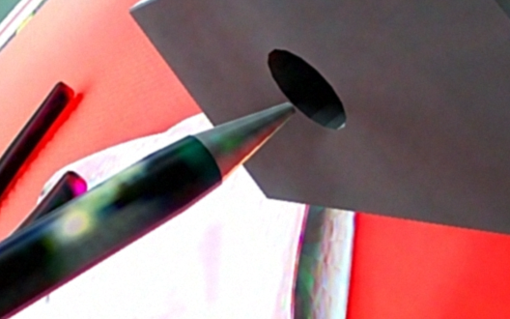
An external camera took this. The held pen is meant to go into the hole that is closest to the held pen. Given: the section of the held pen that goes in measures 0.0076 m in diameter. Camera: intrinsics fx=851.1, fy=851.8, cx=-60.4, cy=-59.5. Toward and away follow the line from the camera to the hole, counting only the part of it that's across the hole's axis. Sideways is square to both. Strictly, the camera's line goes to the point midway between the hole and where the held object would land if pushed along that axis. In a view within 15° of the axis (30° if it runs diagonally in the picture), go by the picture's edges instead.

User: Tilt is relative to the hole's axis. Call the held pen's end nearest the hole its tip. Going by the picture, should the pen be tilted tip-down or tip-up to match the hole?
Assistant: tip-up
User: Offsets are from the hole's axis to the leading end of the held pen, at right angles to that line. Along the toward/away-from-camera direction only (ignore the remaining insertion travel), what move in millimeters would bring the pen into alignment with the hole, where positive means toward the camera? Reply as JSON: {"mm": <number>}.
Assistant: {"mm": -1.8}
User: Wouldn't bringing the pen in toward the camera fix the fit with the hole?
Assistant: No
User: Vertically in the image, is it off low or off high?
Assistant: Low
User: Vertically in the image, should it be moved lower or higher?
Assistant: Higher
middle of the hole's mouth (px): (305, 89)
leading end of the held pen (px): (291, 107)
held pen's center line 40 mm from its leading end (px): (29, 264)
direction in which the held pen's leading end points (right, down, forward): [0.88, -0.44, 0.19]
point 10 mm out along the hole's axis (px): (250, 133)
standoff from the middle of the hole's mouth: 4.1 mm
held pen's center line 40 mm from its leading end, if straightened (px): (51, 301)
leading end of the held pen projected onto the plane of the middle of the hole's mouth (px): (313, 89)
